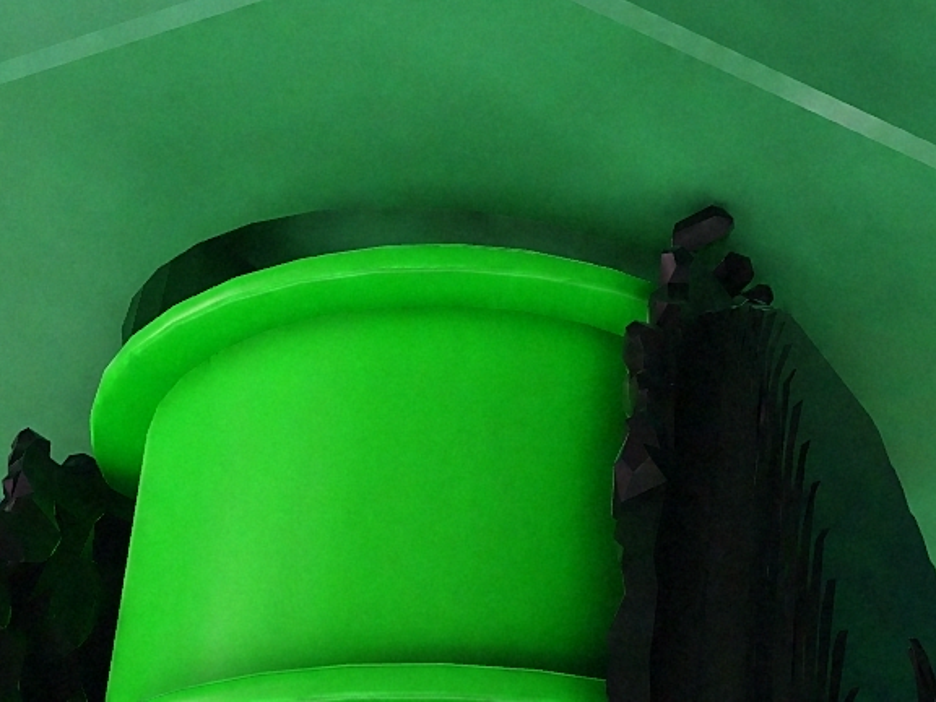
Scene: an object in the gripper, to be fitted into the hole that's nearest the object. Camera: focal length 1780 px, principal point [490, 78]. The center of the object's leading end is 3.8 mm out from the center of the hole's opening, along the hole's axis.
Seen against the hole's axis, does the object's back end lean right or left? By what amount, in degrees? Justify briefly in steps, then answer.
Leading end at [451, 421]
10 mm back along its center line: [444, 615]
If it were straight, that would be at [425, 618]
The difference has a component of 18.4 px right
At about 21.86 px/mm, that's 18.4 / 21.86 = 0.8 mm
Its back end leans asin(0.8 / 10) = 5° that way, so its leading end points left
So: right, 5 degrees
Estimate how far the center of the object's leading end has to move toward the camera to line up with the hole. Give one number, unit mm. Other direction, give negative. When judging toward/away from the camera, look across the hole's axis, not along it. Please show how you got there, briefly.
Leading end at [451, 421], hole at [460, 397]
Gap along the axis ≈ 3.8 mm
Pushed straight in, it lands at [460, 354]
Its miss has a component of 42.8 px toward the camera
Scale that way ≈ 9.22 px/mm
Offset = 42.8 / 9.22 = 4.6 mm
So: -4.6
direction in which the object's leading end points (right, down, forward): [0.02, -0.76, 0.65]
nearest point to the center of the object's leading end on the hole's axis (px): [451, 463]
